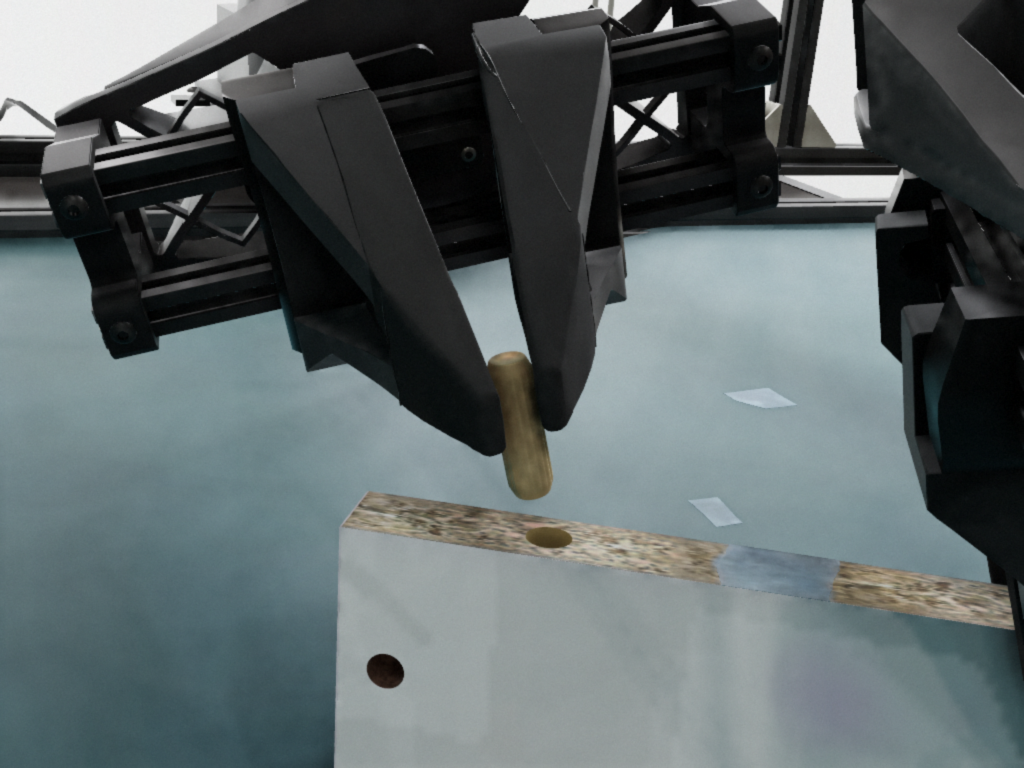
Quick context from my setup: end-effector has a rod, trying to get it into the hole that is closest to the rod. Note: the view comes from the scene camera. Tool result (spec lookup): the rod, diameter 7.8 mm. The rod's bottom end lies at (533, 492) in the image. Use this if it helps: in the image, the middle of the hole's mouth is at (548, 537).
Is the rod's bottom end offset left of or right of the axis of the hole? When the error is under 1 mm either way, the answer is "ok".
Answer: left
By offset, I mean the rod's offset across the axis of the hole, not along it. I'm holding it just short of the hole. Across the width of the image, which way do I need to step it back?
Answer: To the right.
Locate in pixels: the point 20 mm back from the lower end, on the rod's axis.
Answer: (511, 384)
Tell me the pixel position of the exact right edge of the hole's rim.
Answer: (572, 540)
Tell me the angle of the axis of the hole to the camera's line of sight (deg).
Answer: 63.2 degrees
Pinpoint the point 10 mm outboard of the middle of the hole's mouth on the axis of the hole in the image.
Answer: (554, 484)
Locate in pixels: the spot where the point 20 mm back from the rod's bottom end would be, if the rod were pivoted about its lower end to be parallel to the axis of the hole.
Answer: (543, 381)
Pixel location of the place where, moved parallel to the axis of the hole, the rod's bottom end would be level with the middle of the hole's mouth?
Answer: (529, 533)
